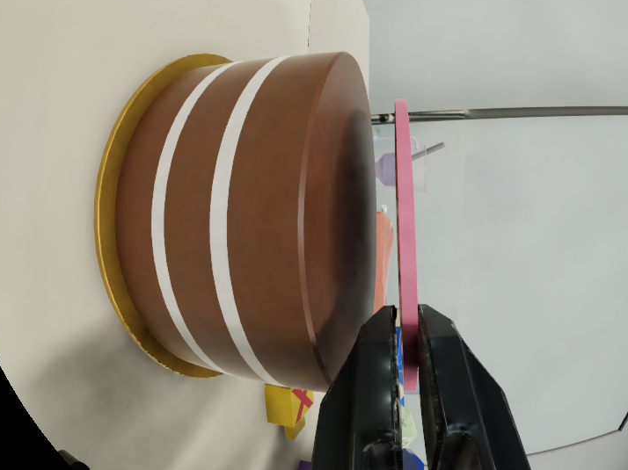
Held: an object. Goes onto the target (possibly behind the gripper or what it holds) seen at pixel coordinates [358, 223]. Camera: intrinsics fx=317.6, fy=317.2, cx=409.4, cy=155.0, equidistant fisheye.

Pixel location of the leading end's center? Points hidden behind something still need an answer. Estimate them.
[397, 245]

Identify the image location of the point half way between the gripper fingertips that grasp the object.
[405, 311]

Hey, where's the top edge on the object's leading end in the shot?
[394, 110]

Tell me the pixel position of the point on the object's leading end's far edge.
[397, 242]

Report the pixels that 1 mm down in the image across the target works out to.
2.3

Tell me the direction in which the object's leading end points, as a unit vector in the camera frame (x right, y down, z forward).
[-1.00, 0.02, -0.05]

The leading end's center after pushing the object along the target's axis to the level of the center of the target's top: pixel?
[360, 245]

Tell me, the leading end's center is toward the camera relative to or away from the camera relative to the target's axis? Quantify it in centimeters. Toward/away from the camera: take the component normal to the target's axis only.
Hard to tell from this view: somewhere between 0.0 cm and 1.1 cm away. A closer look or another angle would help.

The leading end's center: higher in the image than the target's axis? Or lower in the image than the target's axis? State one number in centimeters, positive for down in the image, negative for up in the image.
0.9

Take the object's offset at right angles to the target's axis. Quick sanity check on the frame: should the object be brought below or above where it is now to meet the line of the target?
Above

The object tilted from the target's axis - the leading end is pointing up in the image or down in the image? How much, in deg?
1° down

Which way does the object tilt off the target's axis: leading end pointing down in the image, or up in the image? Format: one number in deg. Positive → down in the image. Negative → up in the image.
1

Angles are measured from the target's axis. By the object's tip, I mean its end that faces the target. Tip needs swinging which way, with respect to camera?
Away from the camera.

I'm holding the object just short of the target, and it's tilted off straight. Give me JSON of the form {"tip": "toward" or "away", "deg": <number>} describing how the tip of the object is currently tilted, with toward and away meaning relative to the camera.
{"tip": "toward", "deg": 3}
